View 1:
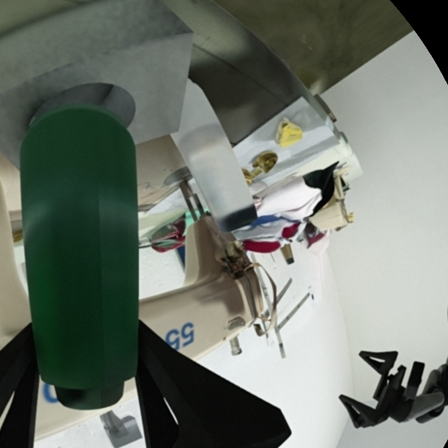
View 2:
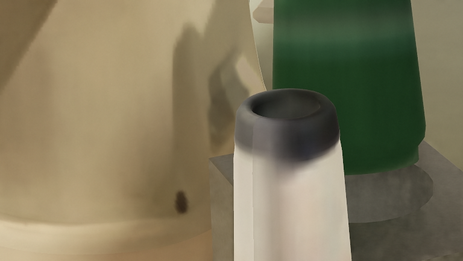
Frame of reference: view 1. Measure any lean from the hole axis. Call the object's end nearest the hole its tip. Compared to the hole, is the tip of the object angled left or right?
Right.

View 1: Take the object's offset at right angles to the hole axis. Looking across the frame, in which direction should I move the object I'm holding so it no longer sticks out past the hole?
To the right.

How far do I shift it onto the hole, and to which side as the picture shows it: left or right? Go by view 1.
5.4 mm to the right

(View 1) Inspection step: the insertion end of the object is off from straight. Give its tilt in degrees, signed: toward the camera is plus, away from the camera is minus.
-3°
